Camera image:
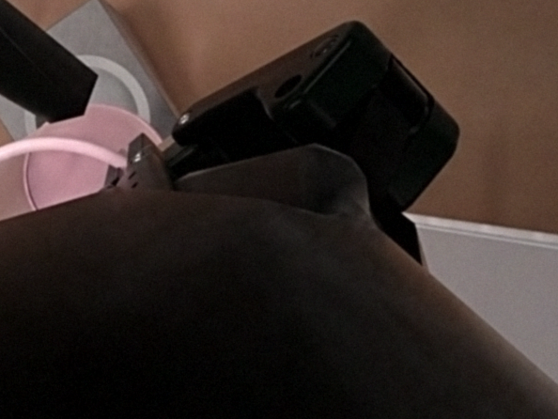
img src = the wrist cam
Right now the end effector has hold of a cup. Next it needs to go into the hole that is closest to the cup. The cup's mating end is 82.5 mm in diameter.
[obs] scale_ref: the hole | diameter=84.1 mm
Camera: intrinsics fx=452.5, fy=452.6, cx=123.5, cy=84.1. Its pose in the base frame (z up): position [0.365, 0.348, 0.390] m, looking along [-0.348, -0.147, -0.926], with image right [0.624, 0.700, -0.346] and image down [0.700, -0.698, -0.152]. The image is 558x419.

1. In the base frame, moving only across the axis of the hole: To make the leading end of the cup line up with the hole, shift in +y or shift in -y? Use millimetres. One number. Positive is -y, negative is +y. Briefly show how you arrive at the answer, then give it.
Move right ≈ -30.3 mm, along [0.67, 0.71, -0.22]
Move down in the image ≈ -14.6 mm, along [0.67, -0.71, -0.22]
y: -30.3 × 0.71 + -14.6 × -0.71 = -11.1 mm
So: +11.1

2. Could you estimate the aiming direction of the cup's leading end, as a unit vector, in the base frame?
[-0.38, 0.01, -0.93]

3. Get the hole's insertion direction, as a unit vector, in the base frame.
[-0.31, 0.00, -0.95]

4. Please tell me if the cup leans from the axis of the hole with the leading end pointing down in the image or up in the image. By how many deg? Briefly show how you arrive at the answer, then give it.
Leading end at (98, 176)
20 mm back along its center line: (92, 189)
If it were straight, that would be at (90, 187)
The difference has a component of 2.0 px down in the image
At about 1.93 px/mm, that's 2.0 / 1.93 = 1.0 mm
Its rear end leans asin(1.0 / 20) = 3° that way, so its leading end points up in the image
So: up, 3°

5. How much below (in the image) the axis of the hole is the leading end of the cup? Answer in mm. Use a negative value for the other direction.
+14.6

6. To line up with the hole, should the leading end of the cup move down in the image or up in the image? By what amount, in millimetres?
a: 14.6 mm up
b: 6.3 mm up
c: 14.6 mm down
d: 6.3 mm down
a

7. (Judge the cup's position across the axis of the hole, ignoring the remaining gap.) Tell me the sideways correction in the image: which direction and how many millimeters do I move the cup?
Left, 30.3 mm

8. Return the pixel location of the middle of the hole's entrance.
(86, 119)

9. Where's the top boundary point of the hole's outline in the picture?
(85, 66)

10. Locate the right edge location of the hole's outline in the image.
(139, 120)

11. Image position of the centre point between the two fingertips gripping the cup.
(145, 163)

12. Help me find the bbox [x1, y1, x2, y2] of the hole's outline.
[35, 66, 138, 171]

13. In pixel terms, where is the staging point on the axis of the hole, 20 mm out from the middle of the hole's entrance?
(80, 123)

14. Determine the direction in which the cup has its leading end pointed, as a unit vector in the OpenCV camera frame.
[0.09, -0.13, 0.99]

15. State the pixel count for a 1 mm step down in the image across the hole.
1.2

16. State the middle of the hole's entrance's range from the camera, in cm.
36.2 cm

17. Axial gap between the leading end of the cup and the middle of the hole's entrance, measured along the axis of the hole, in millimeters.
Unclear at this size: probably 81 to 118 mm. A closer look would settle it.

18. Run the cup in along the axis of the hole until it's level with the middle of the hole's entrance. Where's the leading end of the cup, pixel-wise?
(124, 138)
